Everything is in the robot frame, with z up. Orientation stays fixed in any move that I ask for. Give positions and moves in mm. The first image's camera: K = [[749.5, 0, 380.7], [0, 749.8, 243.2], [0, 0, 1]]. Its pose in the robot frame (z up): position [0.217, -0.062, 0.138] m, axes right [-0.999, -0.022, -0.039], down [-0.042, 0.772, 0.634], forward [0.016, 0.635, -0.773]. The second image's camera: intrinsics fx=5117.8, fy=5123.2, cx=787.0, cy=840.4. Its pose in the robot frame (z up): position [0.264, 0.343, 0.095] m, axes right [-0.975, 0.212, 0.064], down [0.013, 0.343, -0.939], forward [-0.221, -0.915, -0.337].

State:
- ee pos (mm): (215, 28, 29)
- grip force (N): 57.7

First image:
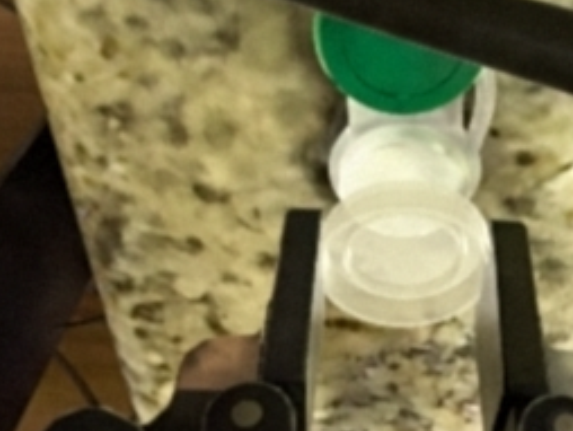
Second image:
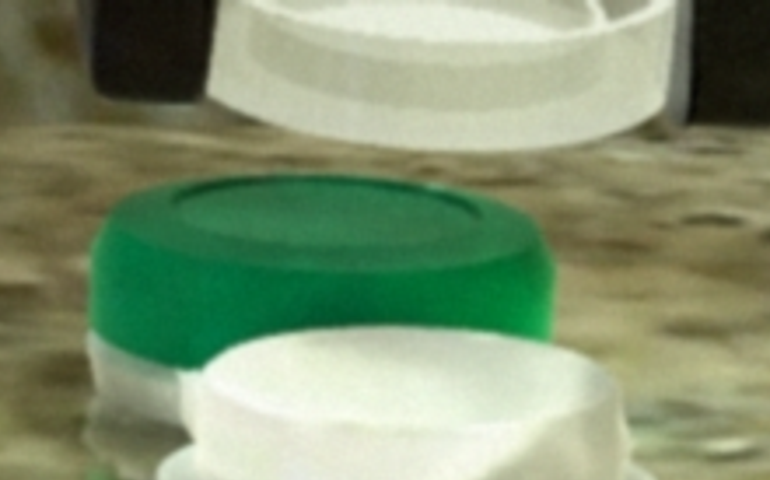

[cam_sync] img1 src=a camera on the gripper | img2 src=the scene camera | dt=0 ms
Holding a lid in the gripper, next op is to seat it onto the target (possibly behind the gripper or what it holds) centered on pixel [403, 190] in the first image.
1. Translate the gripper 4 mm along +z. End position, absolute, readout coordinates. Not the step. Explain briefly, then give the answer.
Now at (215, 28, 29)
Move by (0, 0, 4)
x: 215 + 0 = 215
y: 28 + 0 = 28
z: 29 + 4 = 33
Answer: (215, 28, 33)
